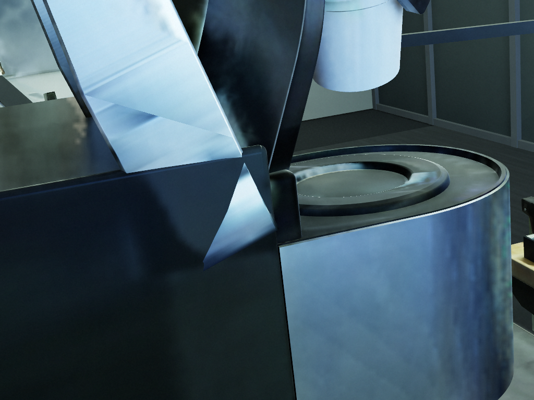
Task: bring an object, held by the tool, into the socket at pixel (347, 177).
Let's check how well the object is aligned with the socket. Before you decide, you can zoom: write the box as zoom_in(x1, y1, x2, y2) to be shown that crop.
zoom_in(220, 0, 530, 310)
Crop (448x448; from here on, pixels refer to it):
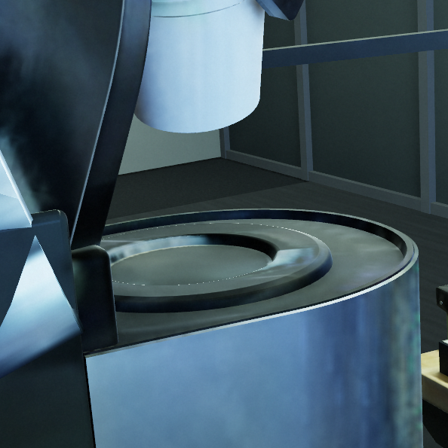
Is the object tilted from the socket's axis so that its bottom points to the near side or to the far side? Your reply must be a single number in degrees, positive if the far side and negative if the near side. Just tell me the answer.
21
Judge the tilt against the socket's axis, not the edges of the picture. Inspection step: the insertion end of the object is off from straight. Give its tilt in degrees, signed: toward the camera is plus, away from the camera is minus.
-21°
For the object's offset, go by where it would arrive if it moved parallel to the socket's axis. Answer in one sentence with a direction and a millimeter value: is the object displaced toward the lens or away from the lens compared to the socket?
It is displaced 7.3 mm away from the lens.
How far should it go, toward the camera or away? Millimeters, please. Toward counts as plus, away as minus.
+7.3 mm
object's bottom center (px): [195, 102]
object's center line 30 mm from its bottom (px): [188, 6]
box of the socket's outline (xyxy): [94, 232, 278, 283]
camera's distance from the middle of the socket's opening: 32.9 cm
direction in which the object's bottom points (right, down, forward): [0.14, 0.78, 0.61]
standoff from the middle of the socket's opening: 44.1 mm
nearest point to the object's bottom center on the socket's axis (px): [172, 108]
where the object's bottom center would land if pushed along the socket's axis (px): [206, 248]
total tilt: 21°
